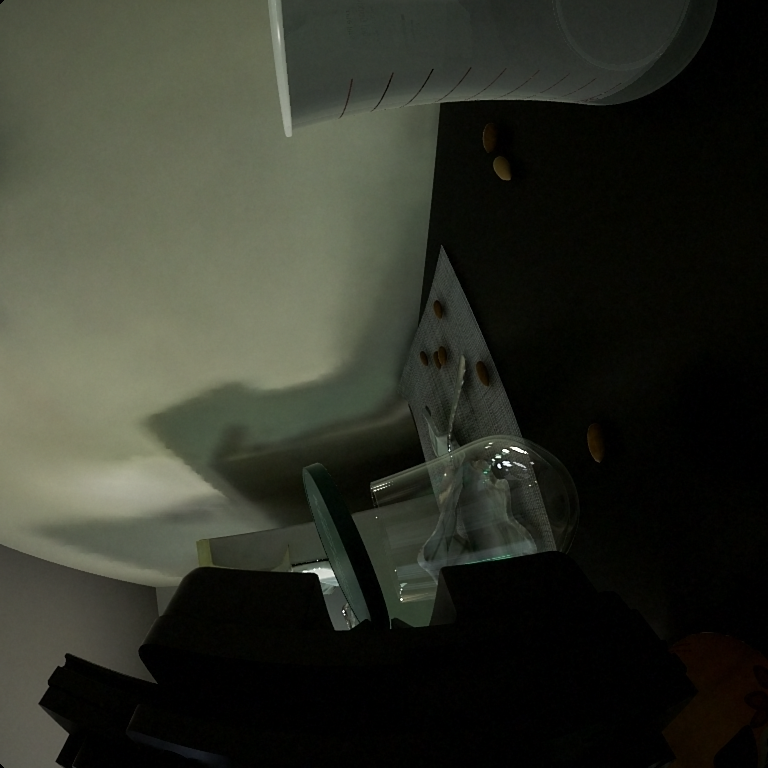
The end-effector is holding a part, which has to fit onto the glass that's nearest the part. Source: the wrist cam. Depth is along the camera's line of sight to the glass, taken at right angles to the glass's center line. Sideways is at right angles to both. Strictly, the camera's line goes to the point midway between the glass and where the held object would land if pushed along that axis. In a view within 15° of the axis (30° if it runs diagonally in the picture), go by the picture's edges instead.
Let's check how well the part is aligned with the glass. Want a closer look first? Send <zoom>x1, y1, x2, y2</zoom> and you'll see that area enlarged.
<zoom>170, 300, 540, 670</zoom>
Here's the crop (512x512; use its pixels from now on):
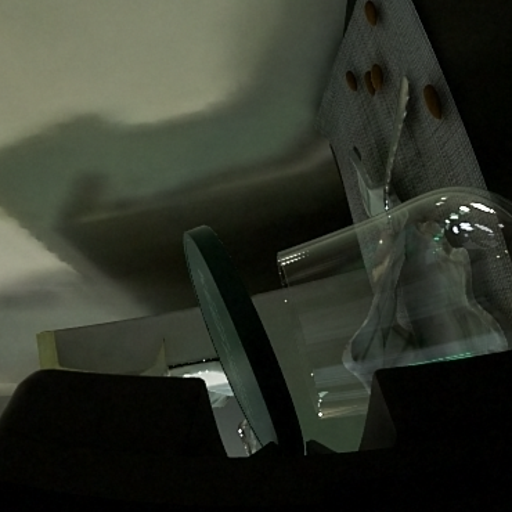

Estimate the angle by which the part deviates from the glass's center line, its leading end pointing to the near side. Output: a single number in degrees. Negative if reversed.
-10.9

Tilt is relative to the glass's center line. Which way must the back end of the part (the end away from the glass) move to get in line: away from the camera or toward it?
Away from the camera

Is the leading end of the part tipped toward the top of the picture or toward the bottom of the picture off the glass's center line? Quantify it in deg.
Up, 8.6°

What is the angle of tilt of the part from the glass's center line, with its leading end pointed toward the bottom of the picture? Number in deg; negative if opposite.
-8.6
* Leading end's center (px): [246, 346]
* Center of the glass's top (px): [296, 336]
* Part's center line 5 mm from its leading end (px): [232, 351]
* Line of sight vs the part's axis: 82.1°
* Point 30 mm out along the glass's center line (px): [222, 352]

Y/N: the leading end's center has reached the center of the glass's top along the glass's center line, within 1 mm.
No
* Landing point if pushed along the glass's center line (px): [300, 334]
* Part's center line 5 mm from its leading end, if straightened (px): [232, 349]
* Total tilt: 13.9°
